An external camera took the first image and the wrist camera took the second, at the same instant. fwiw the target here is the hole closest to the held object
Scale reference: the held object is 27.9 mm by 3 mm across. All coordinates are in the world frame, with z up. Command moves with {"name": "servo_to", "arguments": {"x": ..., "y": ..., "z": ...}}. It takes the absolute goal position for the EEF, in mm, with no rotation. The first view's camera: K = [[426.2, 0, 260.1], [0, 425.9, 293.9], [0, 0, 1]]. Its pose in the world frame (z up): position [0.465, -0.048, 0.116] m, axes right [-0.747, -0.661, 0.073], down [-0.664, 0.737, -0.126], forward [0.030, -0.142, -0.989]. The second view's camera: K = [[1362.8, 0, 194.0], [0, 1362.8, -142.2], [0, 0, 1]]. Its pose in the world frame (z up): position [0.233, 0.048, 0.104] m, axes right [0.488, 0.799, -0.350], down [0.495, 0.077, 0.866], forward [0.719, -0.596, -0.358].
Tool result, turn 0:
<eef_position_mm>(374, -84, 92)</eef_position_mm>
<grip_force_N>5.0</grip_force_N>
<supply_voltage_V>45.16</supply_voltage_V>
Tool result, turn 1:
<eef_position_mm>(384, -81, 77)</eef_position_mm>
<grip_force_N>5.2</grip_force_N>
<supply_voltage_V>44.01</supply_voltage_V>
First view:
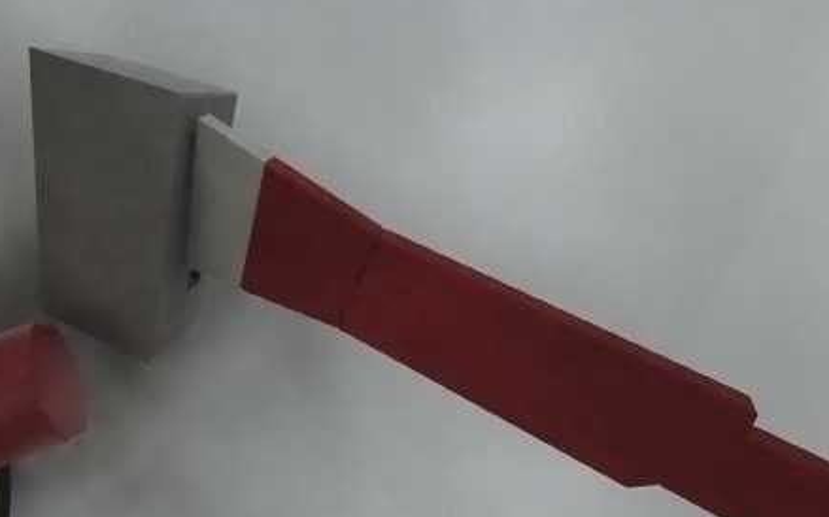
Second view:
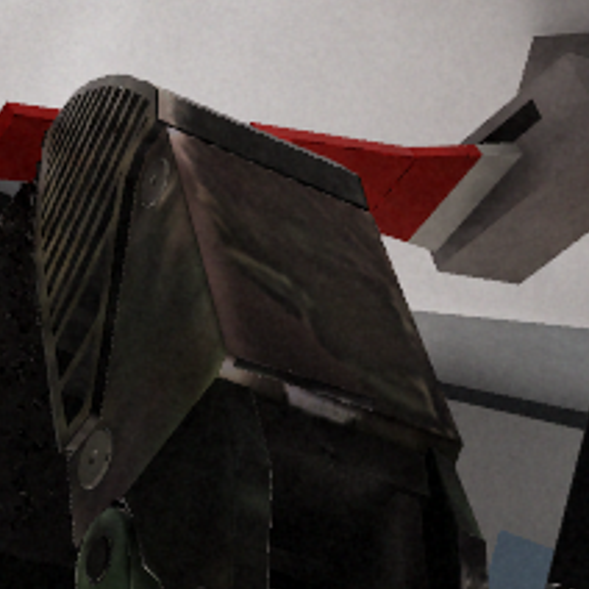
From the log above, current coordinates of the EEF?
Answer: (384, -81, 77)
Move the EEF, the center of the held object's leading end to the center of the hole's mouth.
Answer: {"name": "servo_to", "arguments": {"x": 383, "y": -81, "z": 68}}
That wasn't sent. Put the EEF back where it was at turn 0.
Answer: {"name": "servo_to", "arguments": {"x": 374, "y": -84, "z": 92}}
